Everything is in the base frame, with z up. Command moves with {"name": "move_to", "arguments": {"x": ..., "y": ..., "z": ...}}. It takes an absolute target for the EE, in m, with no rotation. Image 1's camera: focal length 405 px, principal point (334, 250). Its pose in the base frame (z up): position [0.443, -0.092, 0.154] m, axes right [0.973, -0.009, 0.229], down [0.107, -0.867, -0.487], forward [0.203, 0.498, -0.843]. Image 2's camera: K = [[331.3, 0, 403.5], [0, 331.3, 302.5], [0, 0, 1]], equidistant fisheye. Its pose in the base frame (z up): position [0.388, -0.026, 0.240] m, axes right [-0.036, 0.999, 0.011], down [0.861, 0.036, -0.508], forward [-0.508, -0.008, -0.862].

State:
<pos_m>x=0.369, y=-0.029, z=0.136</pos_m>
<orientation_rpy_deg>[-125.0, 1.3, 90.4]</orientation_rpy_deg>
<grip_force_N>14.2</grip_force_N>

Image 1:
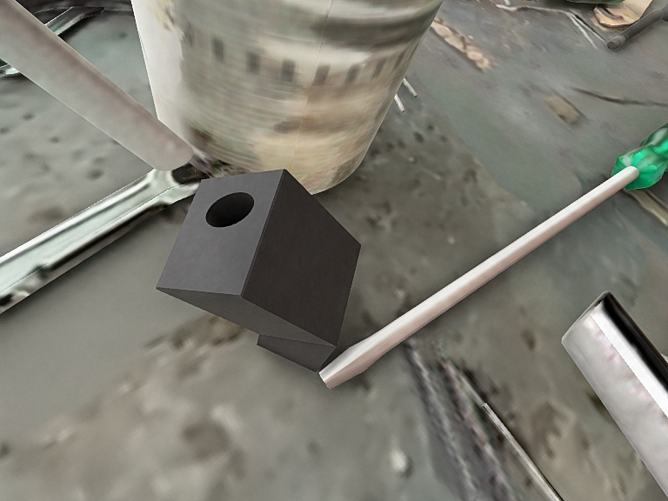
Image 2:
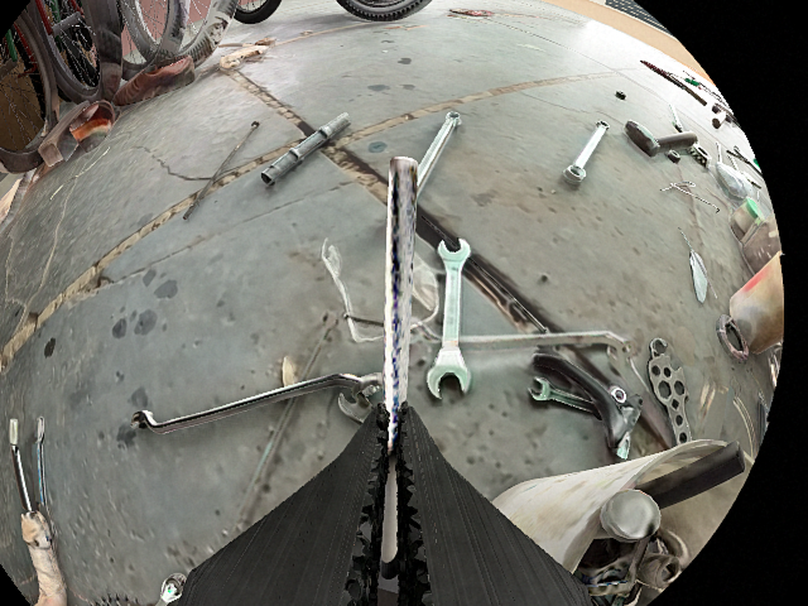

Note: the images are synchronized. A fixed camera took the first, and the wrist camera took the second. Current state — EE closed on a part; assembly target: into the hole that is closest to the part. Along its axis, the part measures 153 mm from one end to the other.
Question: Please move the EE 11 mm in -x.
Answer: {"name": "move_to", "arguments": {"x": 0.358, "y": -0.029, "z": 0.136}}
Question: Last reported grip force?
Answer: 14.2 N
